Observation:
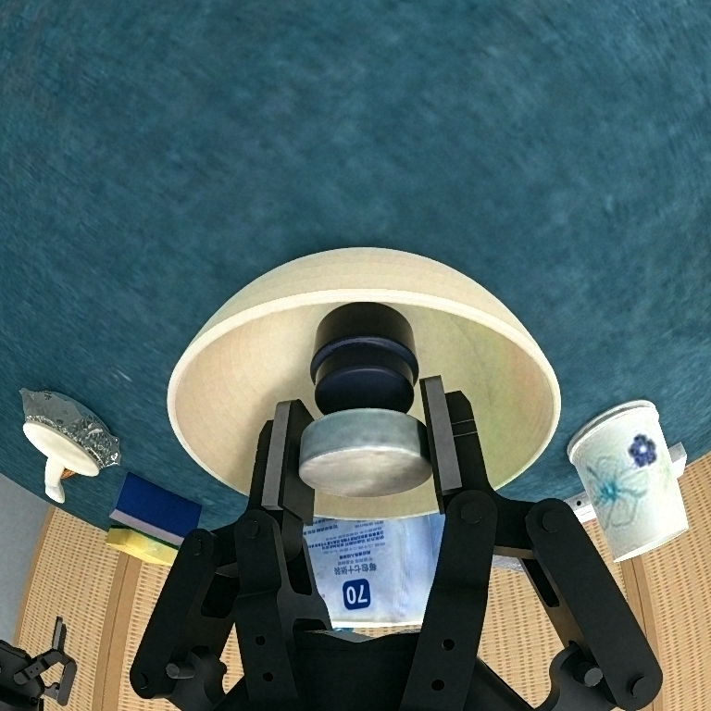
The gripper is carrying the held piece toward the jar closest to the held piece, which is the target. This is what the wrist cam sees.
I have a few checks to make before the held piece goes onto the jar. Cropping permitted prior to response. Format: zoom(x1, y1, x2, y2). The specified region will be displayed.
zoom(270, 340, 480, 550)
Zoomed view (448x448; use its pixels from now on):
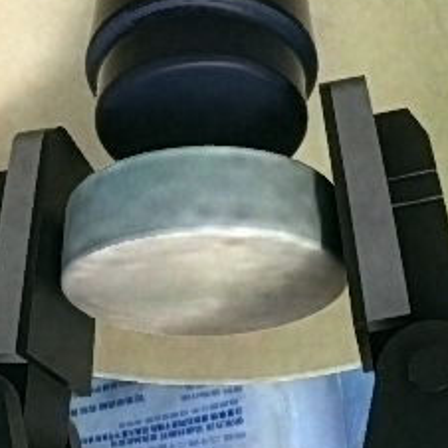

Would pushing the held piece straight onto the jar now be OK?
Not yet. Tilt the held piece's back end 4.3° to the near side, pivoting on its leading end. Then slide it straight on.
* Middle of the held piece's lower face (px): (203, 216)
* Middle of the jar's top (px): (200, 135)
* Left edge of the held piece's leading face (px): (67, 216)
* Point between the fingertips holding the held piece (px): (200, 167)
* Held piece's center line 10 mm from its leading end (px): (205, 278)
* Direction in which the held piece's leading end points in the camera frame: [-0.01, -0.75, 0.66]
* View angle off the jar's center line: 52.5°
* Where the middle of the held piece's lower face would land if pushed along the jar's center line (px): (204, 134)
